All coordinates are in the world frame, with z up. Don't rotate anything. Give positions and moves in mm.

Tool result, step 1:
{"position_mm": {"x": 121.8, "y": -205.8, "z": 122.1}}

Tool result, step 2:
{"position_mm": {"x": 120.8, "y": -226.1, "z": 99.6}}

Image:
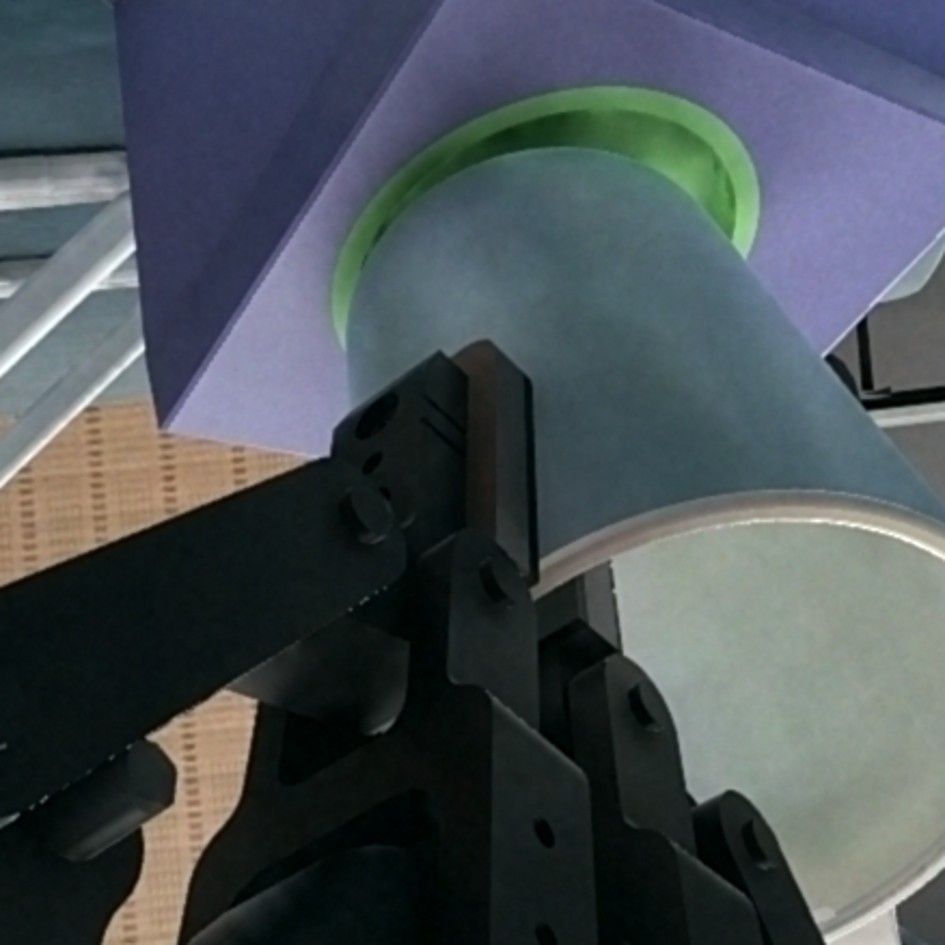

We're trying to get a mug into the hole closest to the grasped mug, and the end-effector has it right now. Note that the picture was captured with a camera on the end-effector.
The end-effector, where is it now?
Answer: {"x": 120.8, "y": -226.1, "z": 99.6}
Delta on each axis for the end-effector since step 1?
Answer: {"x": -1.0, "y": -20.3, "z": -22.5}
